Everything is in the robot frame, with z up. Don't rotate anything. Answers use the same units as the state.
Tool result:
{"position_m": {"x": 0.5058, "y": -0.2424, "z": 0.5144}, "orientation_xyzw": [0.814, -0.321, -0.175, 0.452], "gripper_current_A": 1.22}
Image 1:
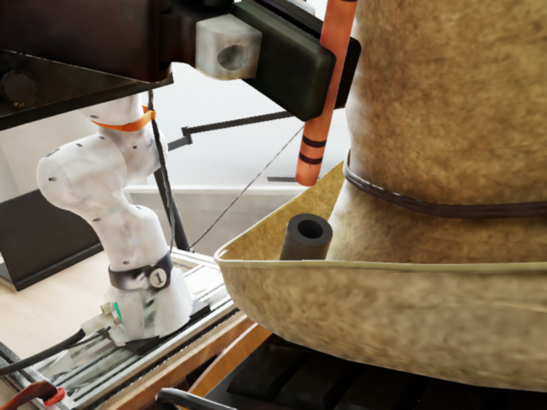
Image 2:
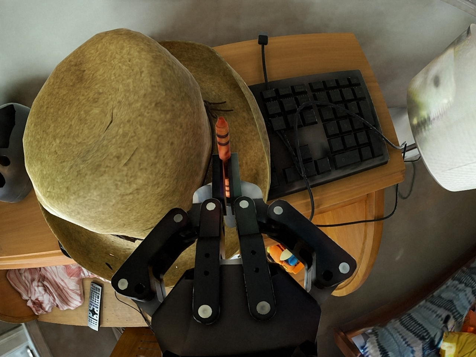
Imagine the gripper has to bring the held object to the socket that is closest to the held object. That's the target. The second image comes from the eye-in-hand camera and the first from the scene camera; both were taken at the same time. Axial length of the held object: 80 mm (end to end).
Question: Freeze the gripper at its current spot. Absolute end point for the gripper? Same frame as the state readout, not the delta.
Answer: {"x": 0.5058, "y": -0.2424, "z": 0.5144}
